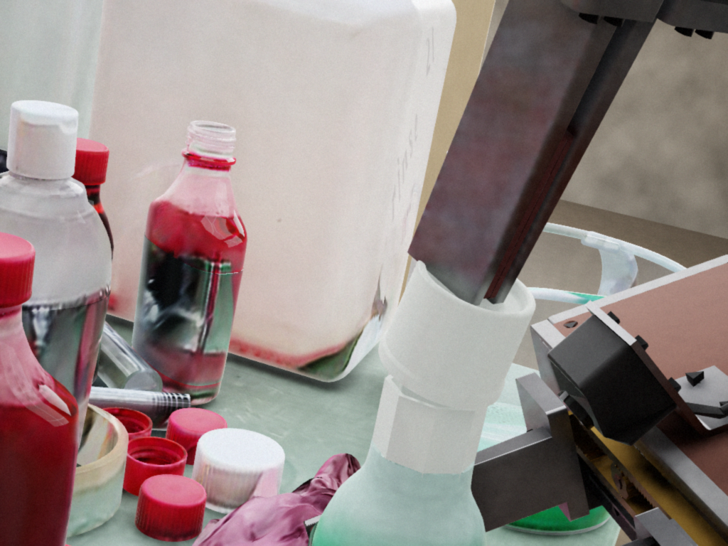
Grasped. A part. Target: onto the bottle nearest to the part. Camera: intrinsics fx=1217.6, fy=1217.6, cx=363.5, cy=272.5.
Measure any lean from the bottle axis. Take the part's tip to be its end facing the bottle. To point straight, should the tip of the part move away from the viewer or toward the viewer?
toward
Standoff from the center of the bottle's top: 5 mm
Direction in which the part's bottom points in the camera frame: [-0.33, 0.85, 0.42]
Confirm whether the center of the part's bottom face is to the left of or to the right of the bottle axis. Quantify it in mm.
Left, 1 mm
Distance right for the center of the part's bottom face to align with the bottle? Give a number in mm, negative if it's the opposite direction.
+1
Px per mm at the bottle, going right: 4.1
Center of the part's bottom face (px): (437, 373)
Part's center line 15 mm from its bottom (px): (460, 321)
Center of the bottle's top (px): (437, 388)
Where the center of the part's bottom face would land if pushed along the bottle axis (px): (433, 393)
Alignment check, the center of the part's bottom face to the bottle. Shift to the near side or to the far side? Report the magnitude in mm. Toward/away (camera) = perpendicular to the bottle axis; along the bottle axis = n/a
Far side, 4 mm
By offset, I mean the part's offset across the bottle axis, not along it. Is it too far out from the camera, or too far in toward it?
Too far in toward the camera, 4 mm.
